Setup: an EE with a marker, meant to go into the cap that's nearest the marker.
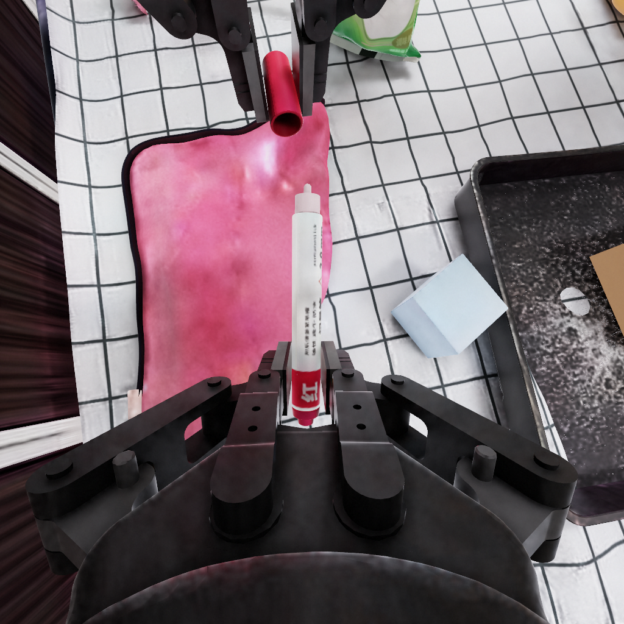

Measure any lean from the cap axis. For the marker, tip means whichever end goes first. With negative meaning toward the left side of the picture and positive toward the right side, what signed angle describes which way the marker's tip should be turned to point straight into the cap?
-12°
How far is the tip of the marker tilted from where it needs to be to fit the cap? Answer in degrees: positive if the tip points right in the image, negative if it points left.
+12°
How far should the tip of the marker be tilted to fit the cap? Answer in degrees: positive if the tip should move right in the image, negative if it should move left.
-12°
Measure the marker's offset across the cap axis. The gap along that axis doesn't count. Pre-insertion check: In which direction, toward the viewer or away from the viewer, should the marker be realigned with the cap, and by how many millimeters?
Toward the viewer, 5 mm
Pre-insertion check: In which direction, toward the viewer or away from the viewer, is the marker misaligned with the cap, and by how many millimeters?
Away from the viewer, 5 mm
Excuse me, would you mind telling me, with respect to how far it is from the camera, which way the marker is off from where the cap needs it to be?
Too far from the camera
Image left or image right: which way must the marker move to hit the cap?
Image left
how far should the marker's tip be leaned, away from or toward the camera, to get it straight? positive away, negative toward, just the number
+15°
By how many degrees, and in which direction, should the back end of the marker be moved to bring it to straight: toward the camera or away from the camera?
15°, toward the camera
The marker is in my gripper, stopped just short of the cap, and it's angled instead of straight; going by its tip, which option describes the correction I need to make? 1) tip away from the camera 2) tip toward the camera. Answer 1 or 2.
1
